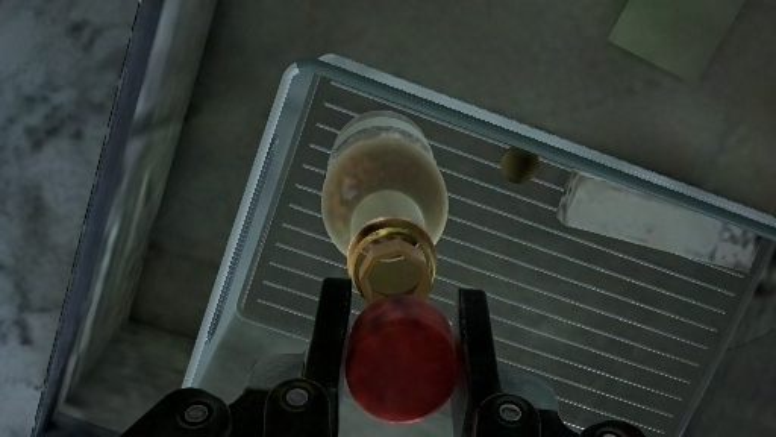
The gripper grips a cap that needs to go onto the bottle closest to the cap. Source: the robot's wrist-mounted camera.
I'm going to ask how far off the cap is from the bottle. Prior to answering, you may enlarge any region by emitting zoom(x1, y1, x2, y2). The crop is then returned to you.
zoom(250, 197, 490, 437)
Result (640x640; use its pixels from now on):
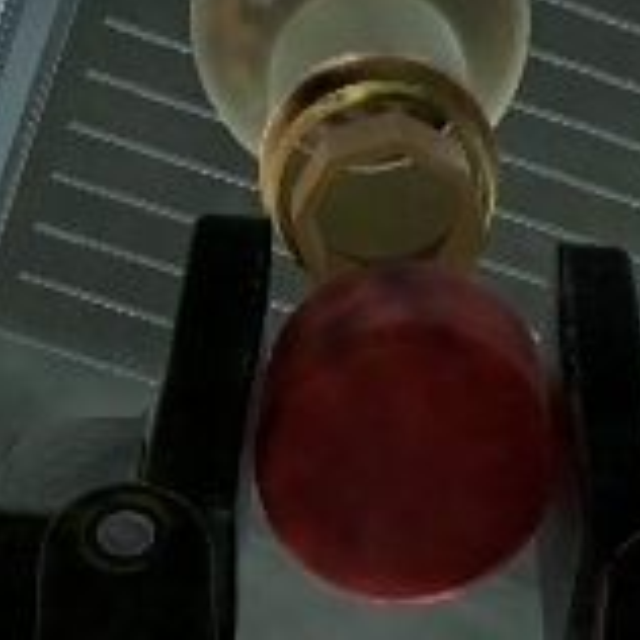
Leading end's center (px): [403, 394]
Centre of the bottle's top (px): [389, 232]
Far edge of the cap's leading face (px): [418, 523]
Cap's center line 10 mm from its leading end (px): [406, 448]
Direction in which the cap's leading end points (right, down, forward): [-0.01, -0.27, 0.96]
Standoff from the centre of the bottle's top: 31.0 mm
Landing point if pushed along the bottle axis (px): [389, 265]
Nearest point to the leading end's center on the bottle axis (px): [404, 357]
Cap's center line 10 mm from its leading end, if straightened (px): [409, 446]

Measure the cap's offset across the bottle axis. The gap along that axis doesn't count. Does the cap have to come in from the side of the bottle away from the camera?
Yes

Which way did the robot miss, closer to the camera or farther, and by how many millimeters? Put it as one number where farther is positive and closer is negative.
+3.4 mm

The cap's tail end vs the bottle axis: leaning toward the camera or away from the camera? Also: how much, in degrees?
Away, 1°

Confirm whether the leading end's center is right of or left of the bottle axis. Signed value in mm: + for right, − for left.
-0.4
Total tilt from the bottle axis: 2°
